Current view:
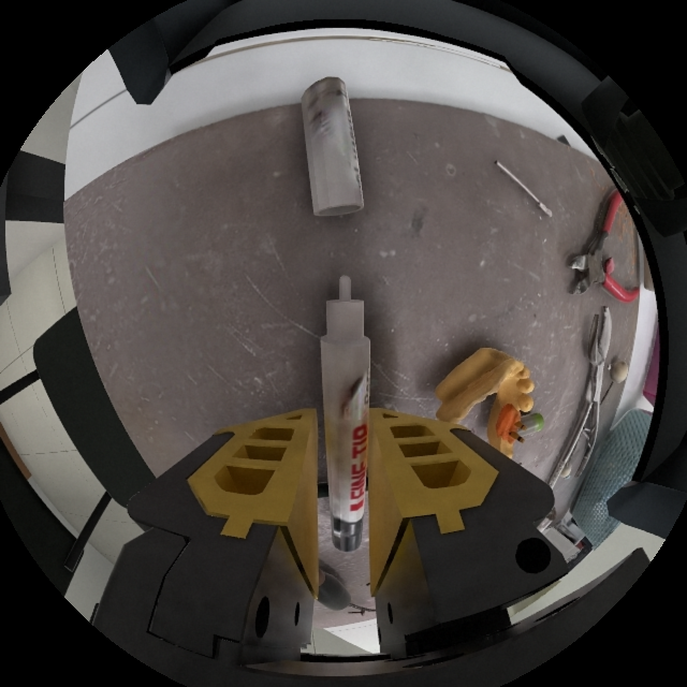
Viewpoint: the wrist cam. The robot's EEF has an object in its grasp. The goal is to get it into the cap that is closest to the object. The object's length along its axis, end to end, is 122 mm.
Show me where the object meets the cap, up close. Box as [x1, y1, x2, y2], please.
[220, 160, 500, 440]
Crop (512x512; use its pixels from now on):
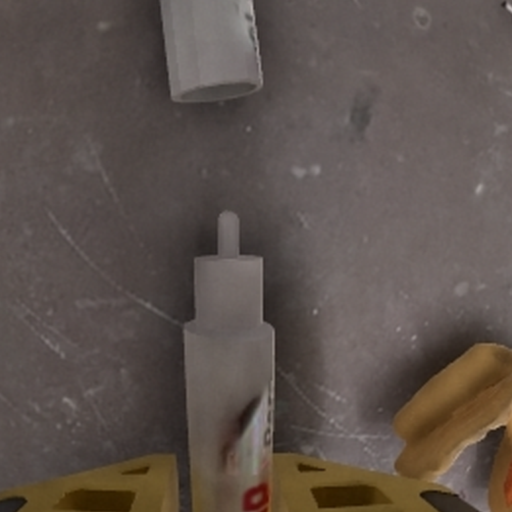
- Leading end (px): (228, 210)
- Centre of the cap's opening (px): (217, 92)
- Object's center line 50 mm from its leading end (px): (230, 488)
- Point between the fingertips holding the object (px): (223, 471)
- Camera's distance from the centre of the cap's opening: 8.0 cm
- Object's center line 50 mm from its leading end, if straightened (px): (254, 476)
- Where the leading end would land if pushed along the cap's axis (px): (214, 88)
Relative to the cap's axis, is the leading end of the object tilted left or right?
Right
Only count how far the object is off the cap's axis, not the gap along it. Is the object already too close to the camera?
Yes
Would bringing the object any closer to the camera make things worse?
Yes
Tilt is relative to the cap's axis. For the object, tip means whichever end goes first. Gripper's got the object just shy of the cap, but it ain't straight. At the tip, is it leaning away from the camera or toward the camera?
Away
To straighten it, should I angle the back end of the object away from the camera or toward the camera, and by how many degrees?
Away from the camera, 4 degrees
